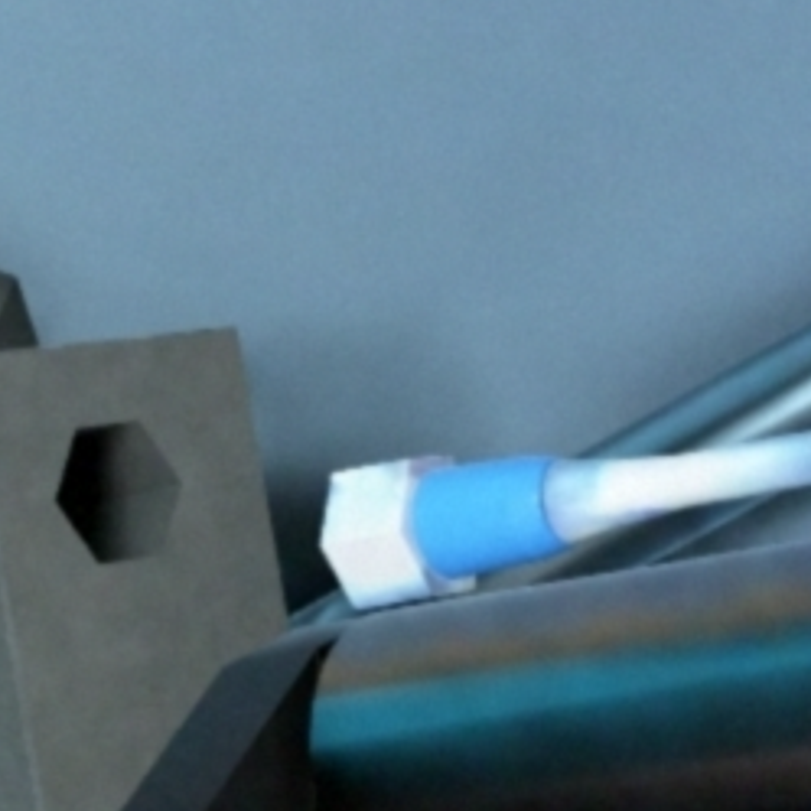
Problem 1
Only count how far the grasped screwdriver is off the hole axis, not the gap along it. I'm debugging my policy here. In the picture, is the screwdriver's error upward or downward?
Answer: Downward

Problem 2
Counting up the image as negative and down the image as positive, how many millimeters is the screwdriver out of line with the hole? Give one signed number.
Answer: +6.2 mm

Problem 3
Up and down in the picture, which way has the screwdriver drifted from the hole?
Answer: Down

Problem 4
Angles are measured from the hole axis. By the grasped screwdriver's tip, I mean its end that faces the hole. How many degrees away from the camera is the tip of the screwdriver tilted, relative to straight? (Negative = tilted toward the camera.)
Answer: -16°

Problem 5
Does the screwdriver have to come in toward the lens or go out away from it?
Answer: in

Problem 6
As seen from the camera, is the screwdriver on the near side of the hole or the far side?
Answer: far

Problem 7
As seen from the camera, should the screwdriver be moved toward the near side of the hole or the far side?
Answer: near
